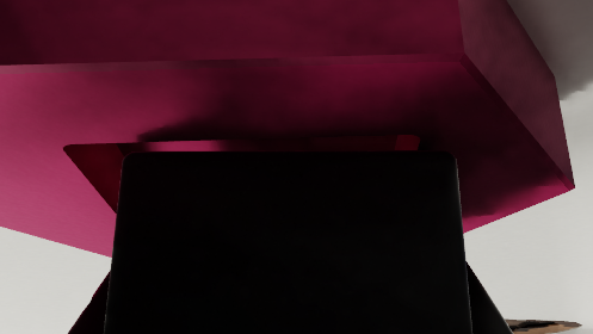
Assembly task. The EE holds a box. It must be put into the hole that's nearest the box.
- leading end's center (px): [293, 201]
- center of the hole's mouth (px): [256, 200]
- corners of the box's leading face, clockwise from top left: [120, 147], [457, 145], [412, 238], [177, 239]
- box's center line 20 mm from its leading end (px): [292, 319]
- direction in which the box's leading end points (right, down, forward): [-0.01, -0.91, 0.41]
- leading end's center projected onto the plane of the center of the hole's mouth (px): [292, 190]
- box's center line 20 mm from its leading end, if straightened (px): [294, 318]
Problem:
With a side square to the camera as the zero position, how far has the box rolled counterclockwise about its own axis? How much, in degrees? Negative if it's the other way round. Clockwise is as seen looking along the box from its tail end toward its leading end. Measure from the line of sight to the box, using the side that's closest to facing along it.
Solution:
1
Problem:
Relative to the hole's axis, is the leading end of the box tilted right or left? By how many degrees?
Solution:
right, 1°
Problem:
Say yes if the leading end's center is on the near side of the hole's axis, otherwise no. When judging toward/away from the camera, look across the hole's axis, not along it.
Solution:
yes
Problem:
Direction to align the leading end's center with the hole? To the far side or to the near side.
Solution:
far side
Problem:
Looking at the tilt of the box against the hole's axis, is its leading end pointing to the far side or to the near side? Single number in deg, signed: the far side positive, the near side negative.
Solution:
-1
